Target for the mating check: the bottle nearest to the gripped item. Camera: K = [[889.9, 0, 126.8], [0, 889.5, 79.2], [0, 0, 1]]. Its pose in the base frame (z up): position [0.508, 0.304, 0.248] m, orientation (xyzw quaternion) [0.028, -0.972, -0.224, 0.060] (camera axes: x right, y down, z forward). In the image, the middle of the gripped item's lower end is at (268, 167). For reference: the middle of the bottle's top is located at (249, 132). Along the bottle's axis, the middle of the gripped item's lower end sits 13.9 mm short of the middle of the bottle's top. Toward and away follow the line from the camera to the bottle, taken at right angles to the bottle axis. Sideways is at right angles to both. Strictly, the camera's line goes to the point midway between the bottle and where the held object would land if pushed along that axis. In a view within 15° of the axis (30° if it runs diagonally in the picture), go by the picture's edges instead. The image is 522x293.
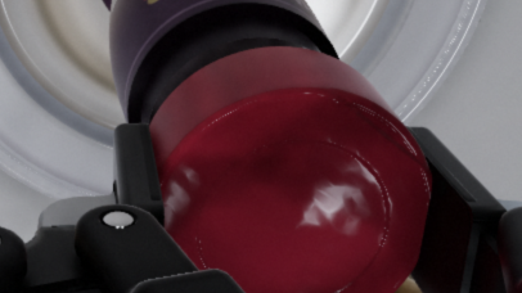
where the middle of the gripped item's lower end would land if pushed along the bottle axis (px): (251, 131)
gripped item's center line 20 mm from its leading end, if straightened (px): (297, 229)
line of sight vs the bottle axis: 33°
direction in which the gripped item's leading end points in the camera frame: [-0.05, -0.38, 0.92]
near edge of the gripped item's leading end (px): (217, 58)
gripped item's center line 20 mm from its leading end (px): (291, 223)

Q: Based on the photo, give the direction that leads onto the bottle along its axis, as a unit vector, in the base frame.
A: [0.00, 0.00, -1.00]

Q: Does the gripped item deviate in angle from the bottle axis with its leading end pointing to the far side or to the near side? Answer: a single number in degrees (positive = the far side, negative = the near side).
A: 5

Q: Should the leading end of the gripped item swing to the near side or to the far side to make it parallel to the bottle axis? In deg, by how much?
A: near side, 5°

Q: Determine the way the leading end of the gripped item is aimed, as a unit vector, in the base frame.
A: [-0.06, 0.06, -1.00]

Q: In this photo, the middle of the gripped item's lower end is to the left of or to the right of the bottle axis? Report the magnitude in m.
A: 0.000 m
